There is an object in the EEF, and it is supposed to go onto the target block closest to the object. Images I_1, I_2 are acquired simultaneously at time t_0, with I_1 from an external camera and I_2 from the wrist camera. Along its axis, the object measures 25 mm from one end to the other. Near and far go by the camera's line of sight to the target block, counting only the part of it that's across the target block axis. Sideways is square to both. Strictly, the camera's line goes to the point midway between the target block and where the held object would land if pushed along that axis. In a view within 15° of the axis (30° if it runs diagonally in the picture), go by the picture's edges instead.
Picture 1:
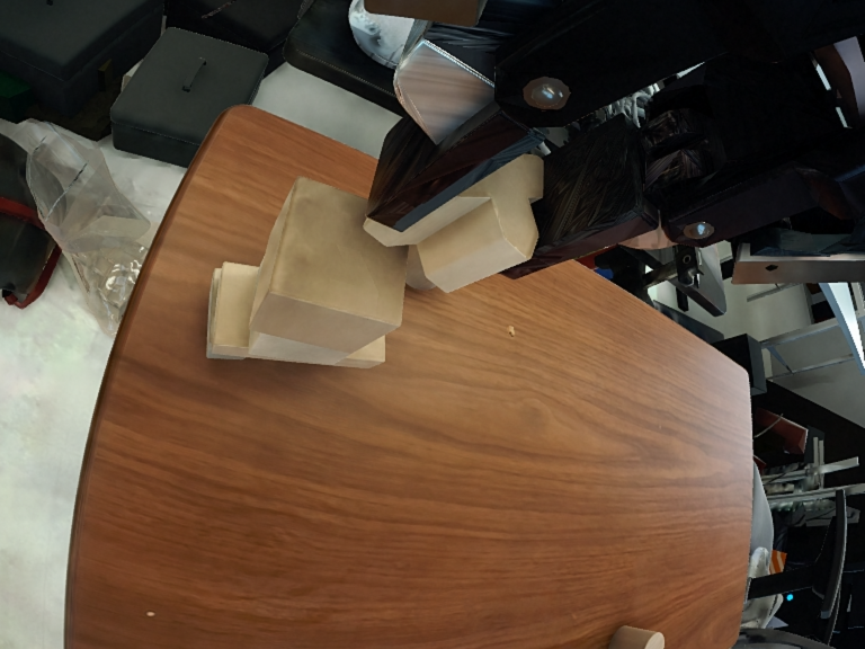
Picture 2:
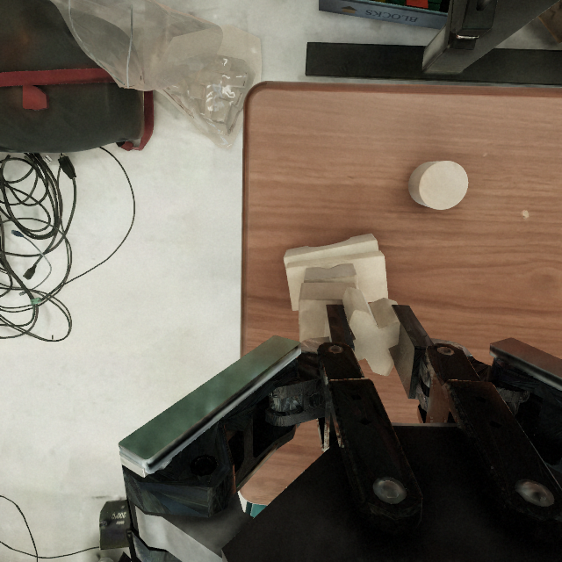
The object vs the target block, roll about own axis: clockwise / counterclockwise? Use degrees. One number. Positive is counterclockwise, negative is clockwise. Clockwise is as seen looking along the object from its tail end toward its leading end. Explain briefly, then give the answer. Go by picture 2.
Across its leading end, its midline runs from [337, 309] to [387, 324]
Matched to the target block, that would run from [336, 317] to [389, 316]
So it's rolled about 20° clockwise
Final answer: -20

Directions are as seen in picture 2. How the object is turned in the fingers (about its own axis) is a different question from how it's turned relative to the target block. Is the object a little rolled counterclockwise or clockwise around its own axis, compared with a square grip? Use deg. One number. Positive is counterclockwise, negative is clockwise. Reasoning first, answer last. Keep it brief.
Across its leading end, its midline runs from [337, 309] to [387, 324]
Square in the fingers, that would run from [336, 316] to [388, 317]
So it's rolled about 18° clockwise
Final answer: -18

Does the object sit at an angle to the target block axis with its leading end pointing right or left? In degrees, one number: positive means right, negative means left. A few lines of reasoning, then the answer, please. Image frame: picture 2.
Leading end at [362, 316]
20 mm back along its center line: [369, 337]
If it were straight, that would be at [367, 334]
The difference has a component of 1.8 px right
At about 2.52 px/mm, that's 1.8 / 2.52 = 0.7 mm
Its tail end leans asin(0.7 / 20) = 2° that way, so its leading end points left
Final answer: -2

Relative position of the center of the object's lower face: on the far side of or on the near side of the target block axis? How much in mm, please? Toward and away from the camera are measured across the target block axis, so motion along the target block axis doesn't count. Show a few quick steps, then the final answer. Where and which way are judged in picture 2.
Picture 2: leading end at [362, 316], target block at [329, 327]
Picture 1: leading end at [427, 222], target block at [348, 247]
Let g be the gap along the axis, d the offset away from picture 2's camera, and s the offset to the right in picture 2
s ≈ 15.9 mm
In picture 2 it looks -4.3 mm out along the axis: 0.38 g + 0.92 d - 0.1 s = -4.3
In picture 1 it looks 15.7 mm out along the axis: 0.54 g - 0.68 d + 0.49 s = 15.7
Solving: g = 7.2 mm, d = -5.9 mm
Final answer: 5.9 mm to the near side

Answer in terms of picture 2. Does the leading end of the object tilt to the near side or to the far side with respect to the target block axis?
near side

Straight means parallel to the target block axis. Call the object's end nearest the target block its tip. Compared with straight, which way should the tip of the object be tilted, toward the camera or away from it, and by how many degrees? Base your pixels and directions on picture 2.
Away from the camera, 5°

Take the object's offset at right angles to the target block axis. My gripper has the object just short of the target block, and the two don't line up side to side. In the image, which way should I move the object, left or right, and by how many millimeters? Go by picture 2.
Left, 15.9 mm
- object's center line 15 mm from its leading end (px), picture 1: [469, 194]
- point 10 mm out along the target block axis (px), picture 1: [366, 226]
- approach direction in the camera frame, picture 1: [-0.51, 0.26, 0.82]
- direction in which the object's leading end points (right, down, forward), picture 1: [-0.55, 0.18, 0.82]
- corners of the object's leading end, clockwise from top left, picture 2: [347, 285], [397, 301], [377, 346], [328, 331]
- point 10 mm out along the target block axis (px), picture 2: [329, 336]
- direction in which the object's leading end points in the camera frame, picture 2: [0.05, -0.34, 0.94]
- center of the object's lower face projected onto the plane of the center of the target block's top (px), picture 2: [361, 311]
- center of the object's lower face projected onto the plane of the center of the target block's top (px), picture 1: [412, 235]

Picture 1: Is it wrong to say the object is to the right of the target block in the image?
No

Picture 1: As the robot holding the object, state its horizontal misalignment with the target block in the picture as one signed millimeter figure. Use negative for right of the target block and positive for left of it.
-8.2 mm

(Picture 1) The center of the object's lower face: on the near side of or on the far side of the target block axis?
far side

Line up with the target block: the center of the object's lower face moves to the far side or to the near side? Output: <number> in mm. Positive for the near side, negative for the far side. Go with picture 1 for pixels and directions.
14.8
